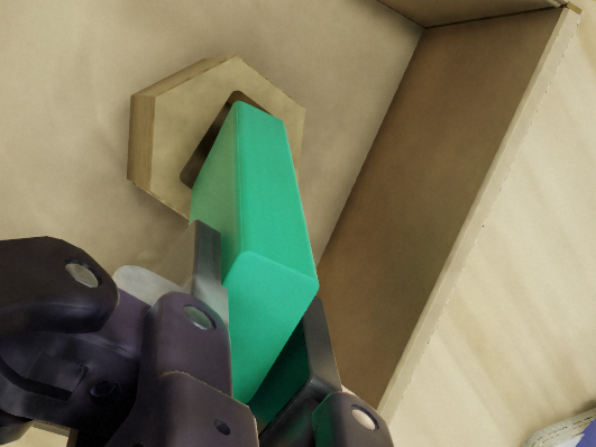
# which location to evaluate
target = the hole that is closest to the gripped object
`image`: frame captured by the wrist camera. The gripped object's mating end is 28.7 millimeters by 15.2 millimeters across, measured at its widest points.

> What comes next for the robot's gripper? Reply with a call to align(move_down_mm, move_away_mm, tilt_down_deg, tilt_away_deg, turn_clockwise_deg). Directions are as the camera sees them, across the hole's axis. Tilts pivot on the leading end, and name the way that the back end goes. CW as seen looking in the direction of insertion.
align(-1.6, -1.2, -18, 13, 11)

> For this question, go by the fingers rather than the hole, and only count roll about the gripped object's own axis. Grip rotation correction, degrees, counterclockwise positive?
-10°

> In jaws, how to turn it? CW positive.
+10°
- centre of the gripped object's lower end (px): (237, 157)
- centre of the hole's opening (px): (228, 149)
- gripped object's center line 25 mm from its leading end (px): (239, 192)
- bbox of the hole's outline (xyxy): [176, 87, 280, 210]
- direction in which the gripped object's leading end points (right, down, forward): [0.01, -0.50, 0.87]
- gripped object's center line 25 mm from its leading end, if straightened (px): (269, 166)
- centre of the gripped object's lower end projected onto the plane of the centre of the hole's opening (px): (231, 156)
